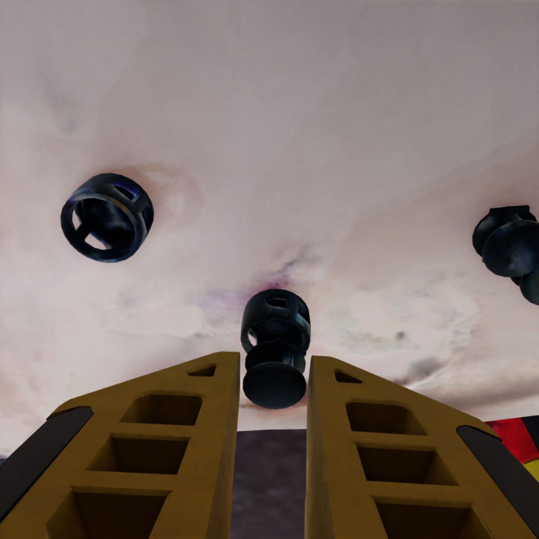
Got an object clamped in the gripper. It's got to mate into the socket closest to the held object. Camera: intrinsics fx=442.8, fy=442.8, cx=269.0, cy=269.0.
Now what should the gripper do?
It's lined up and straight, so guide it straight in.
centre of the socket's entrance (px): (275,341)
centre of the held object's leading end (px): (275,362)
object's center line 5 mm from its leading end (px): (274,379)
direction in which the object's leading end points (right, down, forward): [0.04, -0.57, 0.82]
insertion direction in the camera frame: [0.05, -0.55, 0.83]
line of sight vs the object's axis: 46°
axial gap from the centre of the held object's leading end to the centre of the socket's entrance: 6.4 mm
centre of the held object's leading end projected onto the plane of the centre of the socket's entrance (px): (276,341)
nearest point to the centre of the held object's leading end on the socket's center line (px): (274,362)
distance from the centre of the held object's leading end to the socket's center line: 0.2 mm
